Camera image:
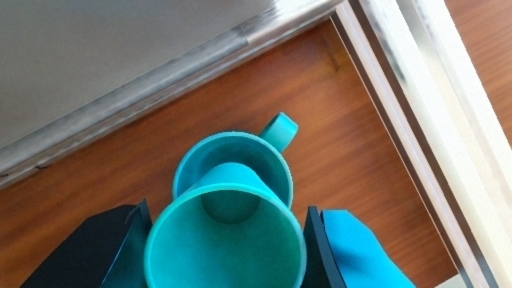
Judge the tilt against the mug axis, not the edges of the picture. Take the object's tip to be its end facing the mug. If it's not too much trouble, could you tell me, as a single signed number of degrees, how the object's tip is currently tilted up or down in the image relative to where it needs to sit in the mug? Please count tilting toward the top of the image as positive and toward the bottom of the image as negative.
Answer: +4.4°
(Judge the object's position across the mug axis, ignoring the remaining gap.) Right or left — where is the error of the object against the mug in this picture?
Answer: Left
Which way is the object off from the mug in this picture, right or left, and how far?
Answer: Left, 1 mm
